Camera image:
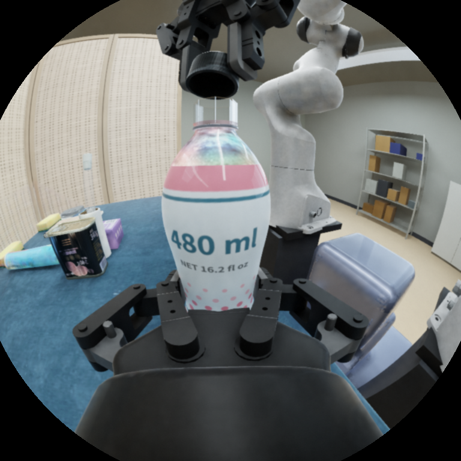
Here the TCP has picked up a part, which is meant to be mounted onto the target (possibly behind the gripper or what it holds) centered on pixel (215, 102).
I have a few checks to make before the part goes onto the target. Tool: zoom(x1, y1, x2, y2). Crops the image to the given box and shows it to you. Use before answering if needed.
zoom(160, 30, 260, 130)
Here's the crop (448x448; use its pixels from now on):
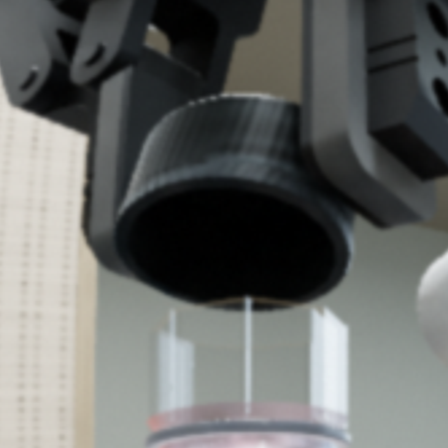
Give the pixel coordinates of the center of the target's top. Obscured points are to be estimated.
[247, 325]
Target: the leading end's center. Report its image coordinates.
[230, 251]
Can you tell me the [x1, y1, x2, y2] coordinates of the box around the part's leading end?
[112, 177, 351, 312]
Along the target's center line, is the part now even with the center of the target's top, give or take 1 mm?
No
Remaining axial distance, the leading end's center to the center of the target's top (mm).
10.5 mm
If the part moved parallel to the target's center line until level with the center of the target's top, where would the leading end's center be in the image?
[229, 321]
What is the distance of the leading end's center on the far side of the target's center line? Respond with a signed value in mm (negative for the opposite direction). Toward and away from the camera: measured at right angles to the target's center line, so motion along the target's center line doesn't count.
-2.4
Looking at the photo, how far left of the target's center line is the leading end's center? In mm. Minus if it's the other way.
2.4
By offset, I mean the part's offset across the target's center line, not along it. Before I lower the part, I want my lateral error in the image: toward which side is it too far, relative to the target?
The left.
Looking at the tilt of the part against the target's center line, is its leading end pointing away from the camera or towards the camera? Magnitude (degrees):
Towards, 16 degrees
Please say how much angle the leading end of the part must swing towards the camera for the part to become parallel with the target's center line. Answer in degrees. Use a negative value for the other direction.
-16
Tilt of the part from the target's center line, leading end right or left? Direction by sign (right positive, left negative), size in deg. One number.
-8
